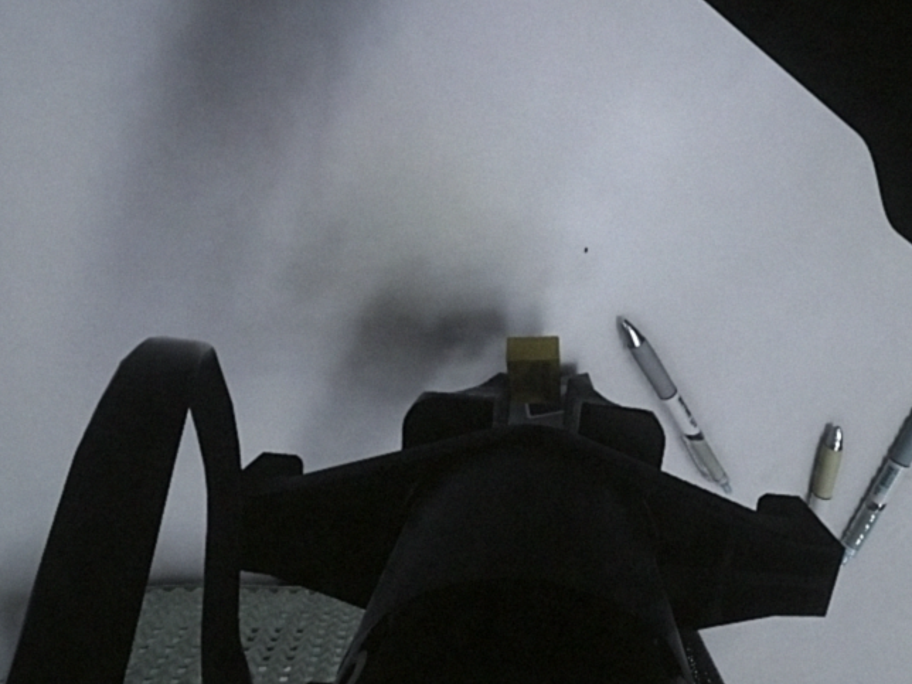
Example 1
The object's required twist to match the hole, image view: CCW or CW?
CCW

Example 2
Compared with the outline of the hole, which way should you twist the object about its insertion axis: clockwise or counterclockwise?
Twist it counterclockwise.

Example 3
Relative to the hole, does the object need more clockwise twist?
No.

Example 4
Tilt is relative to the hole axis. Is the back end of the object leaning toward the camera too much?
Yes

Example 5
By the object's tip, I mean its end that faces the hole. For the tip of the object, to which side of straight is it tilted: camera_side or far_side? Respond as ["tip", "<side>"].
["tip", "far_side"]

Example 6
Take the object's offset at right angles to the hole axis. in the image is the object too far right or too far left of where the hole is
too far left

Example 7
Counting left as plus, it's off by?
7.3 mm

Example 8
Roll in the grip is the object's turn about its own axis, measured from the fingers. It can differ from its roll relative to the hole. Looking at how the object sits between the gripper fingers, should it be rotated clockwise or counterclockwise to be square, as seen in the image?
Clockwise

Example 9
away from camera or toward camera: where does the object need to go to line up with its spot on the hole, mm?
away from camera, 10.2 mm

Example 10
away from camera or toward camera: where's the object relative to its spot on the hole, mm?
toward camera, 10.2 mm

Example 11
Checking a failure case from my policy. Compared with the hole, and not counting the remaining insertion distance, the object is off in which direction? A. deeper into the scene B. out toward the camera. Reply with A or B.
B
